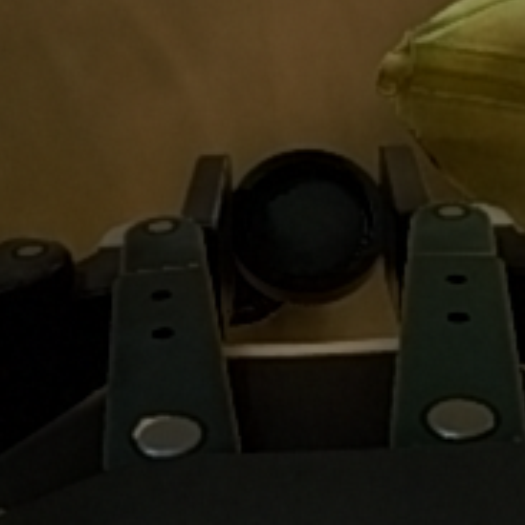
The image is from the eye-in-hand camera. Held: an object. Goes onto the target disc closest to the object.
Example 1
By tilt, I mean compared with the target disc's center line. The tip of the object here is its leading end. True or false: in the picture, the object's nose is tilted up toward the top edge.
False

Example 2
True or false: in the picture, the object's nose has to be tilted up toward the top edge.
True

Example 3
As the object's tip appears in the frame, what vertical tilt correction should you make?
Tip tilted up

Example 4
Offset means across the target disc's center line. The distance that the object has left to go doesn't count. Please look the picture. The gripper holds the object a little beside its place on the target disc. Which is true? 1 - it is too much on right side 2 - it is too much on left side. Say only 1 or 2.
1

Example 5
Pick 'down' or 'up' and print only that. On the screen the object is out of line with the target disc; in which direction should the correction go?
down

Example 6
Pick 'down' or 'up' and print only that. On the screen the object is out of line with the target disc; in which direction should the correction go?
down

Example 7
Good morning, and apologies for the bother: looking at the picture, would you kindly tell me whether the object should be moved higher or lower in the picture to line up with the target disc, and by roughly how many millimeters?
Lower, by 2.6 mm
